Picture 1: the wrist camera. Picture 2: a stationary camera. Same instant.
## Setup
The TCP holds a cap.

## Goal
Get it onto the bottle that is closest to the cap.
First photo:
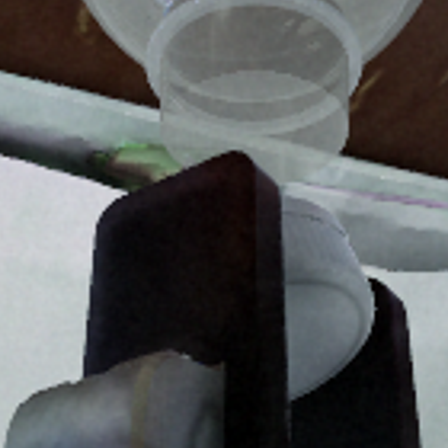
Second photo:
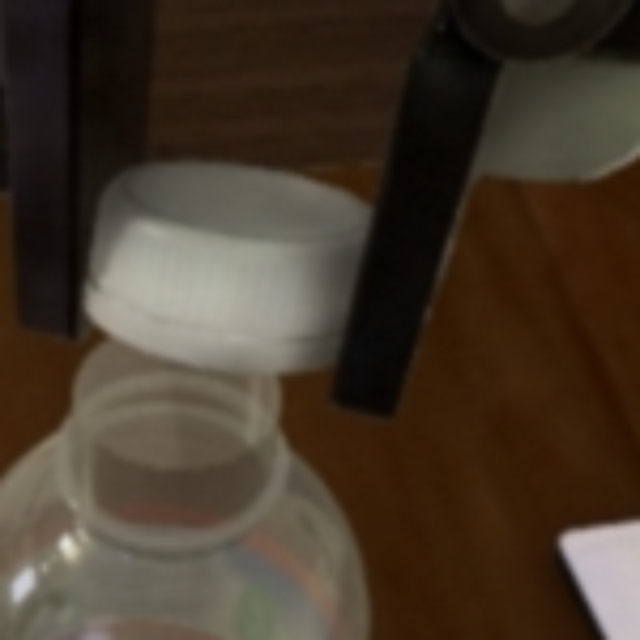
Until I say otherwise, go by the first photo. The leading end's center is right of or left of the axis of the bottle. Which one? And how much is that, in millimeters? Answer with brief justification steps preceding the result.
Leading end at (240, 278), bottle at (254, 133)
Gap along the axis ≈ 17.4 mm
Pushed straight on, it lands at (241, 166)
Its miss has a component of 13.5 px left
Scale that way ≈ 7.48 px/mm
Offset = 13.5 / 7.48 = 1.8 mm
Answer: left, 1.8 mm
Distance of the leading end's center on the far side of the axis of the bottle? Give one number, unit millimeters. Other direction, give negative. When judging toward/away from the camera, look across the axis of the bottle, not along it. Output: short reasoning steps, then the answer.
The first photo: leading end at (240, 278), bottle at (254, 133)
The second photo: leading end at (220, 316), bottle at (176, 391)
Let g be the gap along the axis, d the offset away from the first photo's camera, and s the offset to the right in the first photo
s ≈ -1.8 mm
In the first photo it looks 18.3 mm out along the axis: 0.79 g + 0.61 d + 0.01 s = 18.3
In the second photo it looks 7.8 mm out along the axis: 0.72 g - 0.51 d + 0.47 s = 7.8
Solving: g = 17.4 mm, d = 7.6 mm
Answer: +7.6
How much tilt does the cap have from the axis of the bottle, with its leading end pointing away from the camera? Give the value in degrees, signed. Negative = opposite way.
+12
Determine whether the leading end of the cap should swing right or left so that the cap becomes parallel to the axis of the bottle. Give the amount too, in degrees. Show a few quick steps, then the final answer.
Leading end at (240, 278)
10 mm back along its center line: (265, 338)
If it were straight, that would be at (240, 350)
The difference has a component of 25.0 px right
At about 8.26 px/mm, that's 25.0 / 8.26 = 3.0 mm
Its rear end leans asin(3.0 / 10) = 17° that way, so its leading end points left
Answer: right, 17°
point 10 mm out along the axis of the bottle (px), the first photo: (254, 197)
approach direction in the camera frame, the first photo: [0.01, -0.85, 0.53]
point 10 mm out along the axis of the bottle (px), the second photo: (182, 325)
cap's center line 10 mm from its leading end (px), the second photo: (240, 217)
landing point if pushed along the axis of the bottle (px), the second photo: (204, 435)
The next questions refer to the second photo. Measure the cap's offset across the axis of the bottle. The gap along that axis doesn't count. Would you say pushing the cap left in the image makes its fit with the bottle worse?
No
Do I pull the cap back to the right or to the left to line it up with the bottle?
left
